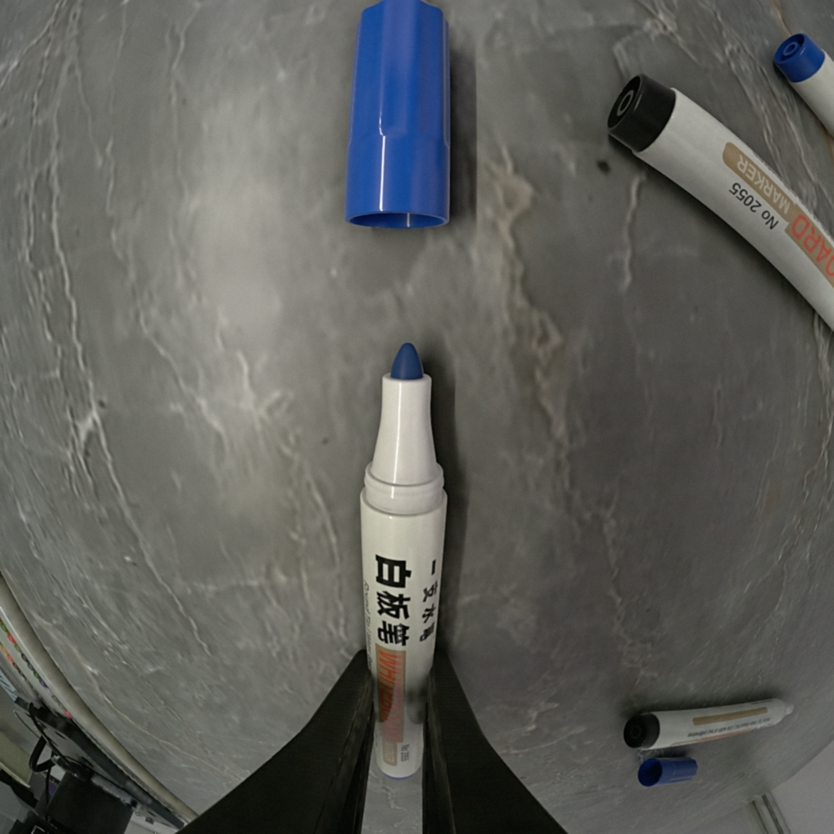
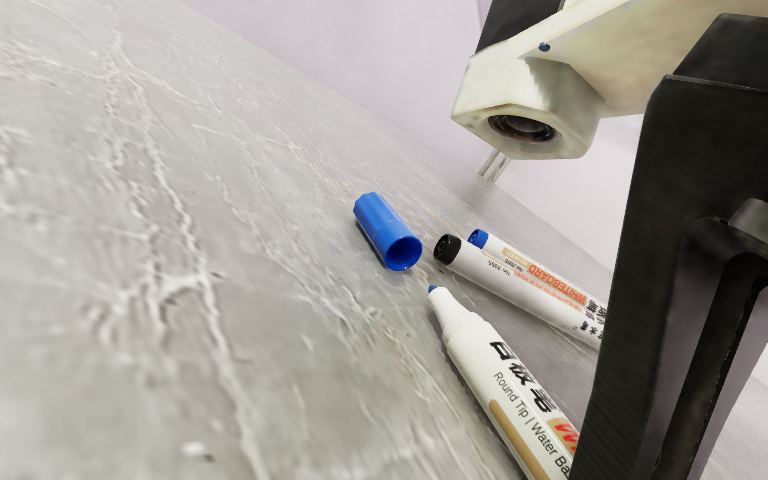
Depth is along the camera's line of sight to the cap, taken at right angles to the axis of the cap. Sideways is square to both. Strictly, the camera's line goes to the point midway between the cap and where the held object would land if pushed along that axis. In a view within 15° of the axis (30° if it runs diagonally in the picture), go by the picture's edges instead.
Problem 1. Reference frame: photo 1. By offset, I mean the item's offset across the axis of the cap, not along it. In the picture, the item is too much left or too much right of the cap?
Too much right
